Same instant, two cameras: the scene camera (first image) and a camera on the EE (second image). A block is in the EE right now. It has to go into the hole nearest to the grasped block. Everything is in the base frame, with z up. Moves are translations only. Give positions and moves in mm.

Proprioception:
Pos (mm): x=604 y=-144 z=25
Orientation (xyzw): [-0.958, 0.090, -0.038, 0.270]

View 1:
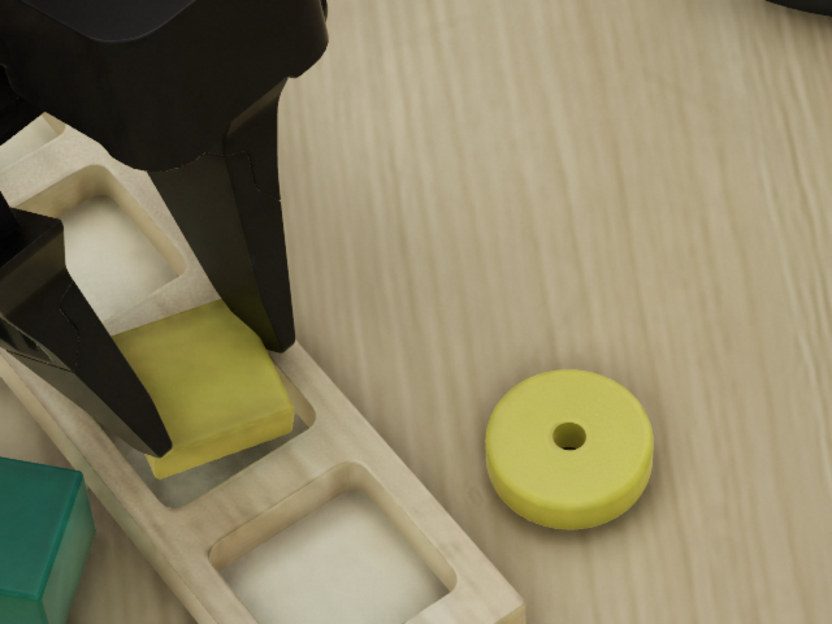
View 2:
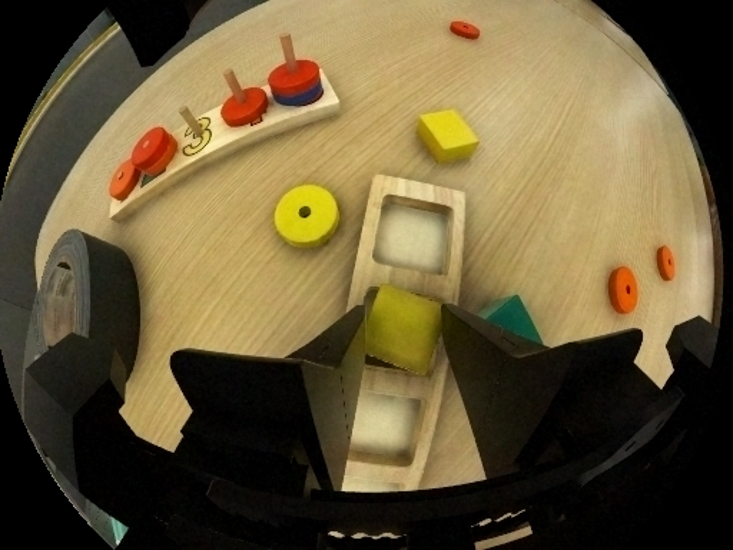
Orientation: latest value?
[-0.958, 0.090, -0.038, 0.270]
